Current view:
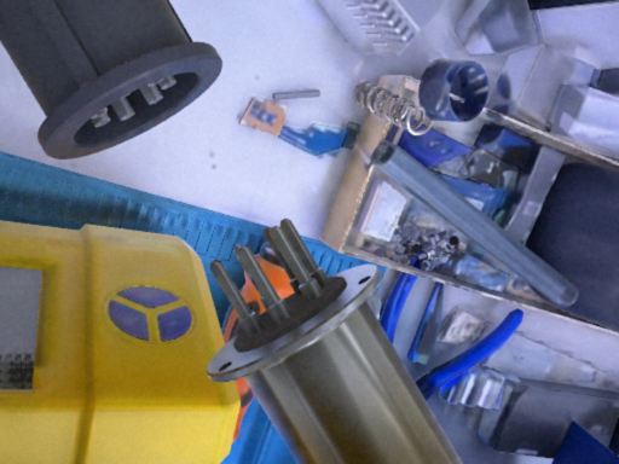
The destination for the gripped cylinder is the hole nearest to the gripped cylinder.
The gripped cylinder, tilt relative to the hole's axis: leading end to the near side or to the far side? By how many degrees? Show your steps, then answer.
Leading end at [246, 241]
30 mm back along its center line: [352, 415]
If it were straight, that would be at [350, 417]
The difference has a component of 0.7 px to the far side
At about 2.57 px/mm, that's 0.7 / 2.57 = 0.3 mm
Its tail end leans asin(0.3 / 30) = 1° that way, so its leading end points to the near side
Final answer: 1° to the near side

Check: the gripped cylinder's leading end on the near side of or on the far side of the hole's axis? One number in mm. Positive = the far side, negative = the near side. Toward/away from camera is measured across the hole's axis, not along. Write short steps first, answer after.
Leading end at [246, 241], hole at [139, 111]
Gap along the axis ≈ 25.4 mm
Pushed straight in, it lands at [154, 84]
Its miss has a component of 15.7 px to the near side
Scale that way ≈ 1.79 px/mm
Offset = 15.7 / 1.79 = 8.8 mm
Final answer: -8.8

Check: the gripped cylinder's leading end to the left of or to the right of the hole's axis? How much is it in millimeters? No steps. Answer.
3.9 mm right

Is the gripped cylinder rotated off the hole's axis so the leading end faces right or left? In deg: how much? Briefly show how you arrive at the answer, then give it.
Leading end at [246, 241]
30 mm back along its center line: [352, 415]
If it were straight, that would be at [350, 417]
The difference has a component of 2.4 px right
At about 6.83 px/mm, that's 2.4 / 6.83 = 0.4 mm
Its tail end leans asin(0.4 / 30) = 1° that way, so its leading end points left
Final answer: 1° left
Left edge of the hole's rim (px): [76, 144]
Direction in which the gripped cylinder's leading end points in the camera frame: [-0.51, -0.86, -0.08]
